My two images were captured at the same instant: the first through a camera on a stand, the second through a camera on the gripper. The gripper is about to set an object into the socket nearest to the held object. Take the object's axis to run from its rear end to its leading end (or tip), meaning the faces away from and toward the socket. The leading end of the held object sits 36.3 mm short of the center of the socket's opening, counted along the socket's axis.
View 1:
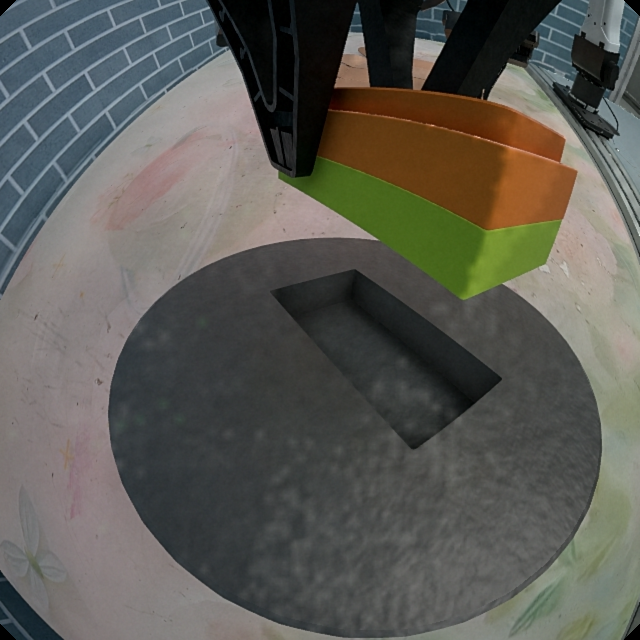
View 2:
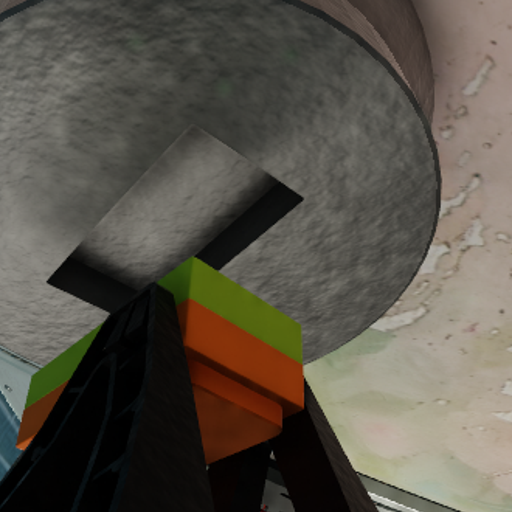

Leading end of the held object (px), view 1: (395, 206)
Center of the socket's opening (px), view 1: (376, 330)
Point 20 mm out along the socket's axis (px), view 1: (387, 267)
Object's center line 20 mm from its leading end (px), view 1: (407, 118)
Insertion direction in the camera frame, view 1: [-0.04, 0.80, 0.59]
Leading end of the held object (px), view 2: (153, 354)
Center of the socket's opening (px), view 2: (165, 242)
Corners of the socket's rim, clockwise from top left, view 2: (192, 122), (305, 198), (146, 330), (45, 282)
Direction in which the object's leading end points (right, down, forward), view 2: [0.07, -0.76, 0.64]
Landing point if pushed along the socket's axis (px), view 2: (158, 242)
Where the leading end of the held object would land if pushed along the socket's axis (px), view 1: (374, 334)
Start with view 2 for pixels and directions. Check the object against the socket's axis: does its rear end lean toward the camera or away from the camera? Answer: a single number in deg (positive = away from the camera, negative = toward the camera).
1.8
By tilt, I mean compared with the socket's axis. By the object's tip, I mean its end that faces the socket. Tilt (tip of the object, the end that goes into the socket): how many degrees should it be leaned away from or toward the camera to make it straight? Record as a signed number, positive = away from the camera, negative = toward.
1.8°
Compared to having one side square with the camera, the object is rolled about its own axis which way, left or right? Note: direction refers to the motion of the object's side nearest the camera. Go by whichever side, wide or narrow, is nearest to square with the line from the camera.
Right
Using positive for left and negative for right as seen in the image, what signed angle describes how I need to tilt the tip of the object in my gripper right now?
3.9°
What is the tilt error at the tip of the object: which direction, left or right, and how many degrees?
Right, 3.9°
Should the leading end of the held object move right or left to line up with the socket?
Right
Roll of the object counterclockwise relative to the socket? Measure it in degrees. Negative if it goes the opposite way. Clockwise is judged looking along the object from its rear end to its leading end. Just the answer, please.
-2.5
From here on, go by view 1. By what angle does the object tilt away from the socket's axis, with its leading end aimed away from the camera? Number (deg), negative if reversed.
4.1
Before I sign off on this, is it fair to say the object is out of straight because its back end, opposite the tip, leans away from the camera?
No
